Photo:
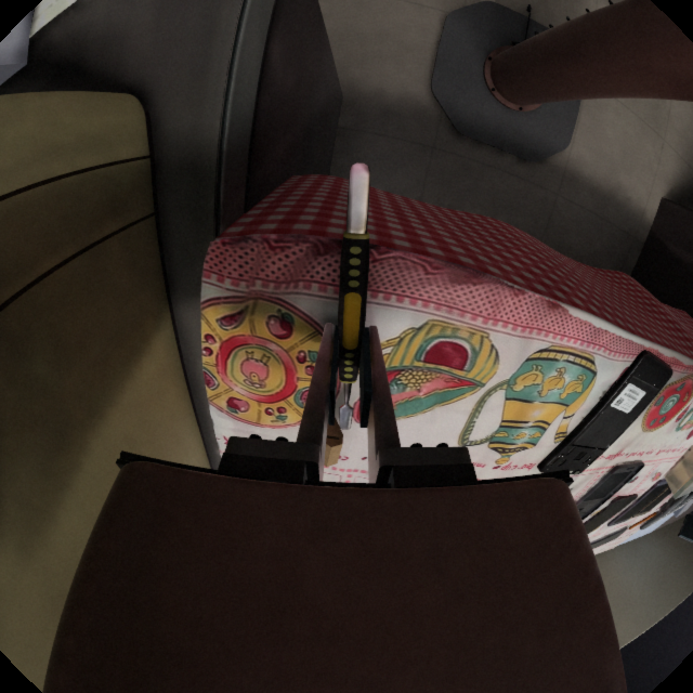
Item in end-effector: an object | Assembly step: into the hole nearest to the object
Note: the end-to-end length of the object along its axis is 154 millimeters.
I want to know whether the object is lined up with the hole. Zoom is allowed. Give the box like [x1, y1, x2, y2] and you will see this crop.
[290, 360, 400, 470]
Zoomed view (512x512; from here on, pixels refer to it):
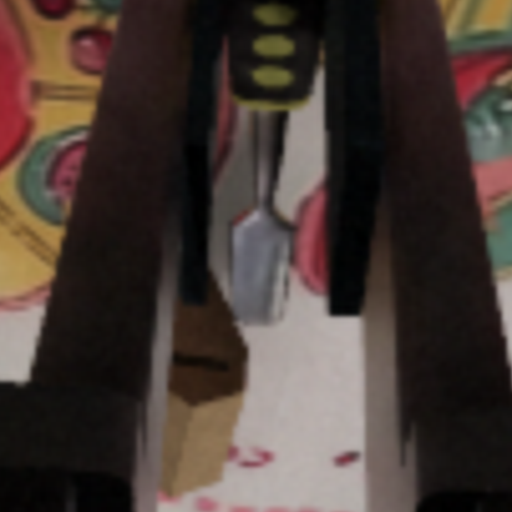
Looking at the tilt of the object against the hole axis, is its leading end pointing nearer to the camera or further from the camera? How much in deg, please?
further, 6 degrees
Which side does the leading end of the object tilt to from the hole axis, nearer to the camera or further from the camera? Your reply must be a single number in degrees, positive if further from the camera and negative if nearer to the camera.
6
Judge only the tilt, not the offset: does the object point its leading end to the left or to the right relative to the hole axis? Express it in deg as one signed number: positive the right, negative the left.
7
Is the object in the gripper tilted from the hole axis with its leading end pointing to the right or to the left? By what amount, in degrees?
right, 7 degrees
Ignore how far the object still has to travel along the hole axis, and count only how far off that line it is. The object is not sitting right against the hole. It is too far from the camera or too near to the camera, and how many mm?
Too far from the camera, by 8 mm.
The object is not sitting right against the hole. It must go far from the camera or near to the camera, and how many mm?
Near to the camera, by 8 mm.
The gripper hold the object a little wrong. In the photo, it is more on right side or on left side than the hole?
Right side
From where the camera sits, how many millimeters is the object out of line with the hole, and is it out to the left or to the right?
6 mm, to the right
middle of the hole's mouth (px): [198, 362]
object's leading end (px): [257, 324]
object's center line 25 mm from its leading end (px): [264, 210]
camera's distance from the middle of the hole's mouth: 20.0 cm
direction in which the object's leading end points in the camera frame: [-0.04, 0.76, 0.64]
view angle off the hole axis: 38 degrees
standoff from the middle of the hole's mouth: 1 mm
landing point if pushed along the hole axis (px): [255, 328]
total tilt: 9 degrees
